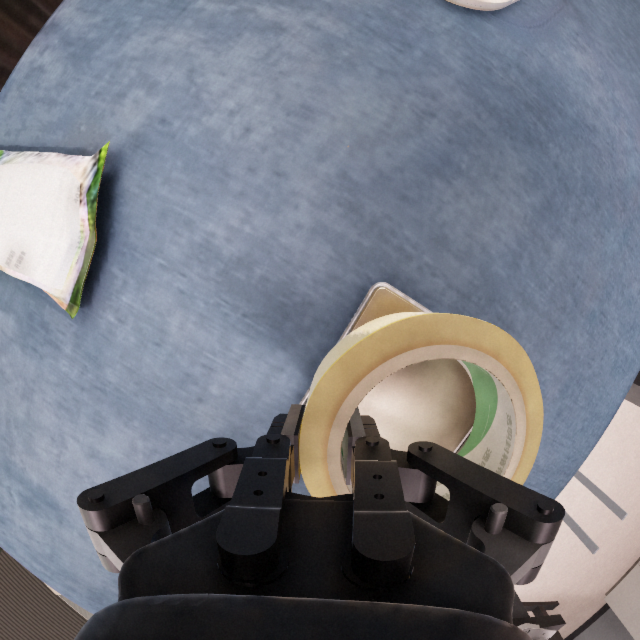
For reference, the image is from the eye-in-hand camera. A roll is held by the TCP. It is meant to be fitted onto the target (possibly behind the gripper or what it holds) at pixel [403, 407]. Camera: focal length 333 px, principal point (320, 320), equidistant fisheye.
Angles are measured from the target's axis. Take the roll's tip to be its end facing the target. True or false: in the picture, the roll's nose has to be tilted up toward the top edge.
True
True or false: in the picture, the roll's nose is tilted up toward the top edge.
False
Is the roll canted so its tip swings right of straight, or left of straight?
Right
